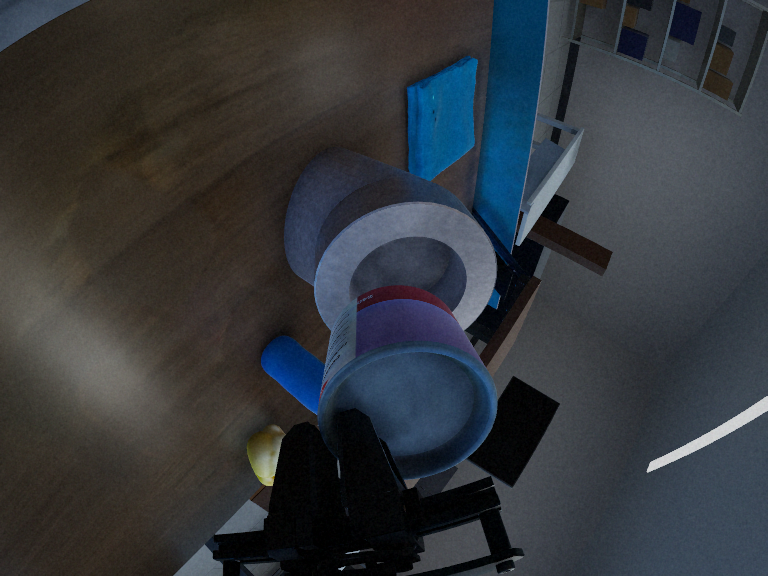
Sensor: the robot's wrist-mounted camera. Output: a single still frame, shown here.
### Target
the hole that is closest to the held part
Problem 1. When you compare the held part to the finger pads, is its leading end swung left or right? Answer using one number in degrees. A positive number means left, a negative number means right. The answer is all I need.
0
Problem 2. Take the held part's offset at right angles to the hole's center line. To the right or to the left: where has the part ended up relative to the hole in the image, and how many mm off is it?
To the left, 15 mm
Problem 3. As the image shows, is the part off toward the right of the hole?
No
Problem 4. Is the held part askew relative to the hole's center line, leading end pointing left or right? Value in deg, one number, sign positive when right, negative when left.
0
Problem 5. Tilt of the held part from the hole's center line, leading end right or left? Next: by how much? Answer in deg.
0 degrees
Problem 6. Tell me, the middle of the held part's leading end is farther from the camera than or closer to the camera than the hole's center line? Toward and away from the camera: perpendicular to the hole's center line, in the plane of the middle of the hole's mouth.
farther
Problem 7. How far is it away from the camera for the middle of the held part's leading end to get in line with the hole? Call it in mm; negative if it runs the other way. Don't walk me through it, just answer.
-3
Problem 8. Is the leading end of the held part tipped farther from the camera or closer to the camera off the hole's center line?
farther
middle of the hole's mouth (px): [409, 289]
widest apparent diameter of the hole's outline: 120 px
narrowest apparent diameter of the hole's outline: 94 px
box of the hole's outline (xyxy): [349, 236, 466, 334]
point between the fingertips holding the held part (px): [335, 429]
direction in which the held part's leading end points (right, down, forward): [-0.07, -0.37, 0.93]
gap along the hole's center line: 35 mm
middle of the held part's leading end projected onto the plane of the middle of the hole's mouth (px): [385, 301]
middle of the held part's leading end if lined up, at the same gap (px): [423, 333]
